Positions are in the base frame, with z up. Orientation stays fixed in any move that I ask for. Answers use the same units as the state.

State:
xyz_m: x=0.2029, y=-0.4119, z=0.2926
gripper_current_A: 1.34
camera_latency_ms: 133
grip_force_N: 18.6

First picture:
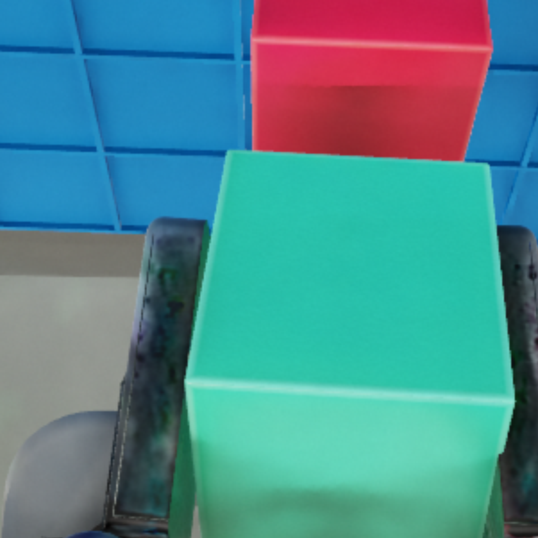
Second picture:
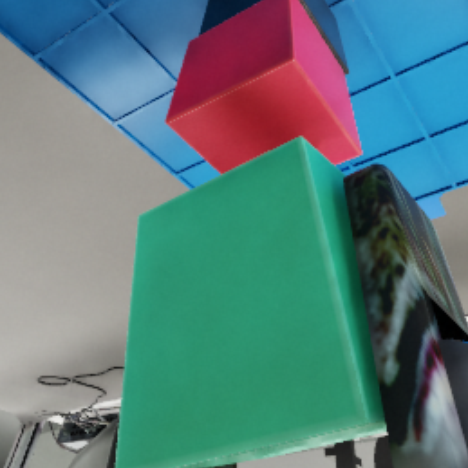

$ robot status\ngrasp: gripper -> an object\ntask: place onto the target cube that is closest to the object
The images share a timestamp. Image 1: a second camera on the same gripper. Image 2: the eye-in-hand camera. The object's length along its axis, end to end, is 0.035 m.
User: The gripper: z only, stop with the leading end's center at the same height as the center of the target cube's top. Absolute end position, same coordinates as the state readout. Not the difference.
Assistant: x=0.2029, y=-0.4119, z=0.2717
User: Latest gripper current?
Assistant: 1.34 A
